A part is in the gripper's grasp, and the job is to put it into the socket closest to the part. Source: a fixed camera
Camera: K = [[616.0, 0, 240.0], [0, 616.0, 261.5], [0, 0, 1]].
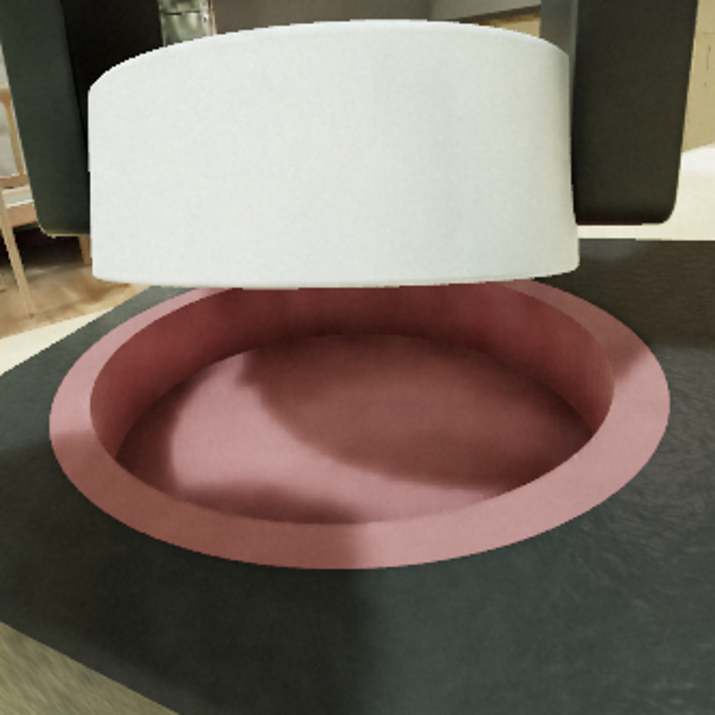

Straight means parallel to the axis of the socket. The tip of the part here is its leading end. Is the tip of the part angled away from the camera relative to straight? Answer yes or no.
no

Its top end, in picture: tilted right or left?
right

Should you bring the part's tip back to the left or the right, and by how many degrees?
The right, 4°

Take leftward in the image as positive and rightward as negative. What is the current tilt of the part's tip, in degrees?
4°
